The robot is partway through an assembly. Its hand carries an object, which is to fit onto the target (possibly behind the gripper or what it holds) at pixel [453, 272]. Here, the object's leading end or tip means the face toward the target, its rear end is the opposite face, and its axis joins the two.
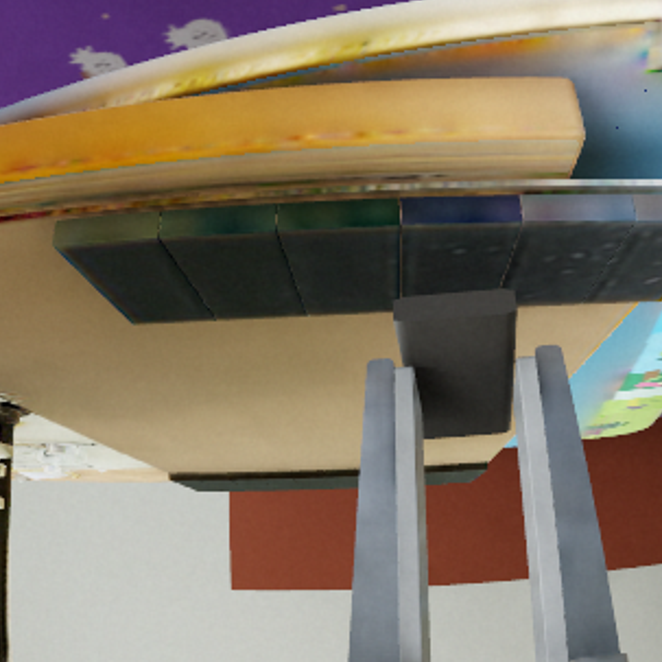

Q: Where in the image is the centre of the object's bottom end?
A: x=459, y=363
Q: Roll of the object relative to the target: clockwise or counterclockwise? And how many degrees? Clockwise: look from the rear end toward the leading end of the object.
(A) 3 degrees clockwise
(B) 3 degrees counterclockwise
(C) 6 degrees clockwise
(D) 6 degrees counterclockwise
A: D
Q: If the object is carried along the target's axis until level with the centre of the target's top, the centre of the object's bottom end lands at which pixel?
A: x=451, y=272
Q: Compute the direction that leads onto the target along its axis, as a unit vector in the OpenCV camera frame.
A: [-0.05, -0.95, 0.32]
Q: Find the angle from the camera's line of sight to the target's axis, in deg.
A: 67
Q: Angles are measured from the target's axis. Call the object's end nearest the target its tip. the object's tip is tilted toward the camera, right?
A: no
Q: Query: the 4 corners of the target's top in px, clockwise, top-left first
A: x=399, y=223, x=524, y=219, x=492, y=309, x=398, y=313
